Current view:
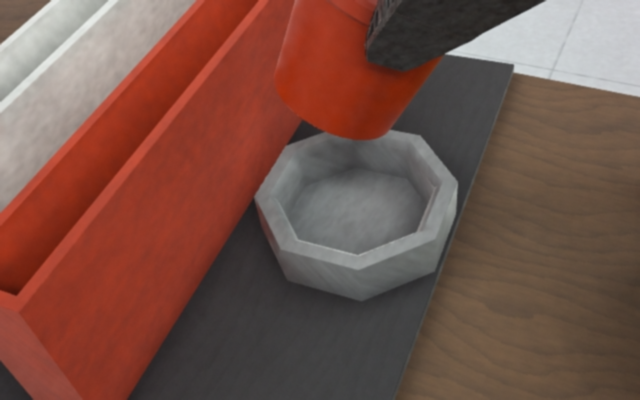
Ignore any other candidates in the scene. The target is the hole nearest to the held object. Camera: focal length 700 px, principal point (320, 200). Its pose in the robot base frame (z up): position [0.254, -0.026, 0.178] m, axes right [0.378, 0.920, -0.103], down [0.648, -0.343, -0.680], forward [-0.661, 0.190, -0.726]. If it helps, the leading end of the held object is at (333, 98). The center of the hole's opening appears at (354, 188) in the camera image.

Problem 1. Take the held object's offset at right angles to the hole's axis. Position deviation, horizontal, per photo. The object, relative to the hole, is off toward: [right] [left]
Left
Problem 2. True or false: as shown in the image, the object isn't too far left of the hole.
False
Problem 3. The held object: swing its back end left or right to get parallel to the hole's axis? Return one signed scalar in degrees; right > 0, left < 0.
-28
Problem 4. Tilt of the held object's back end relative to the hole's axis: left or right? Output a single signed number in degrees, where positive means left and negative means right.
-28
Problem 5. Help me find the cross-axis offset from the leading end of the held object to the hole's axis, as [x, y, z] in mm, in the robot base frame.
[0.5, 3.0, 0.0]
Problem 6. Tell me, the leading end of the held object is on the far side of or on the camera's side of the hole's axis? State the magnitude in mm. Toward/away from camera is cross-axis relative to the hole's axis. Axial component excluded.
camera's side, 0.5 mm
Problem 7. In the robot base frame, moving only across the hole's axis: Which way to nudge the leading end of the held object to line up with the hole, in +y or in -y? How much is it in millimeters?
+y, 3.0 mm
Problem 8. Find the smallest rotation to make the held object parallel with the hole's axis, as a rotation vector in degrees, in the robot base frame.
[28, -5, 0]
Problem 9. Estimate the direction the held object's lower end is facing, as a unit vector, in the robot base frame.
[-0.09, -0.47, -0.88]
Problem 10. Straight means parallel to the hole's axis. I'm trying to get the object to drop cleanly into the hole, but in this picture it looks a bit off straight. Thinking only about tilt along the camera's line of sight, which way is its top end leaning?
Away from the camera
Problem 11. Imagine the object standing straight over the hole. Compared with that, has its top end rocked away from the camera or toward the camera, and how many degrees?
Away from the camera, 5 degrees.
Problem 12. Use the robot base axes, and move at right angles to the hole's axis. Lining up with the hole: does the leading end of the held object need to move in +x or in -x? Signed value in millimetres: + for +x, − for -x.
+0.5
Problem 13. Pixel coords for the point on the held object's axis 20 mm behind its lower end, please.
(366, 31)
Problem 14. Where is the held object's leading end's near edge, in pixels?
(339, 138)
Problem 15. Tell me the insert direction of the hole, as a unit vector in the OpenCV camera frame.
[0.10, 0.68, 0.73]
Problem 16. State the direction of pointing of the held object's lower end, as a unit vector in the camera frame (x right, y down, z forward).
[-0.37, 0.70, 0.61]
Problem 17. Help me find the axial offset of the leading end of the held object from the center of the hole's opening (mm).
33.7 mm
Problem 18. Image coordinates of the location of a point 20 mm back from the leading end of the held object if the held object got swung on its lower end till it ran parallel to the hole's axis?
(325, 30)
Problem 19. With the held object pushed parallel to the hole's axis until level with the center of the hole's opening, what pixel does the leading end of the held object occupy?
(344, 191)
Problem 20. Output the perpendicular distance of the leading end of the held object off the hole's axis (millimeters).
3.1 mm
